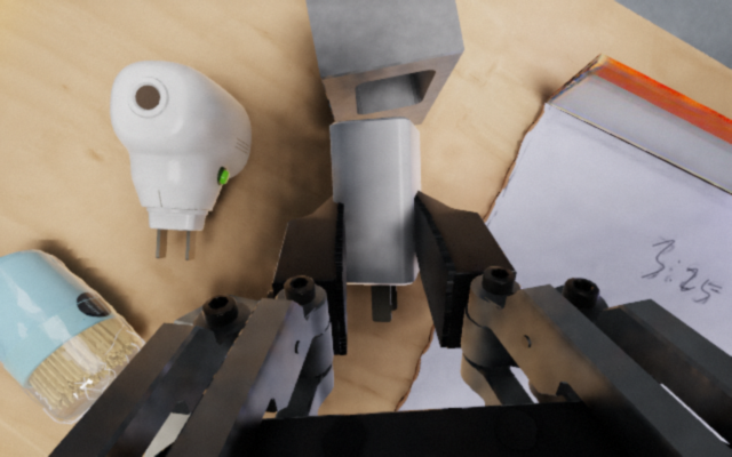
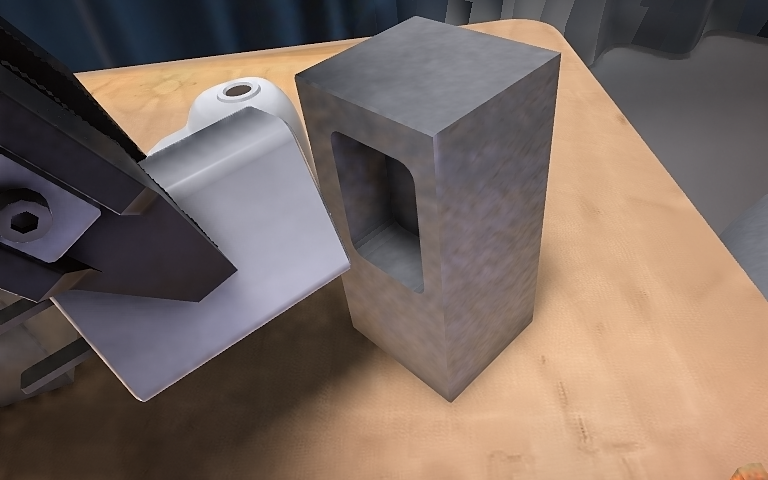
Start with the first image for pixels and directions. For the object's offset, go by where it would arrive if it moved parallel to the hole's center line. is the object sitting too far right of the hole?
no

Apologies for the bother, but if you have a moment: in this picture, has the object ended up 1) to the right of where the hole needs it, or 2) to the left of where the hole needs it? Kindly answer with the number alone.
2

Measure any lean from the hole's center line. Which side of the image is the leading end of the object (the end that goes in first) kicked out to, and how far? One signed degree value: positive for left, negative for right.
-9°

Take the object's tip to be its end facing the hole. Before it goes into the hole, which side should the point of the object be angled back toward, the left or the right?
It should be angled back toward the left.

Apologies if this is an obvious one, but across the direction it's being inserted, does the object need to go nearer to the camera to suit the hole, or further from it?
further

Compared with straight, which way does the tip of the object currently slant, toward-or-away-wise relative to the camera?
Toward the camera

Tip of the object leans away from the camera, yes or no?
No

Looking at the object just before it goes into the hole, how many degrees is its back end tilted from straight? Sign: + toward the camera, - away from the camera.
-4°
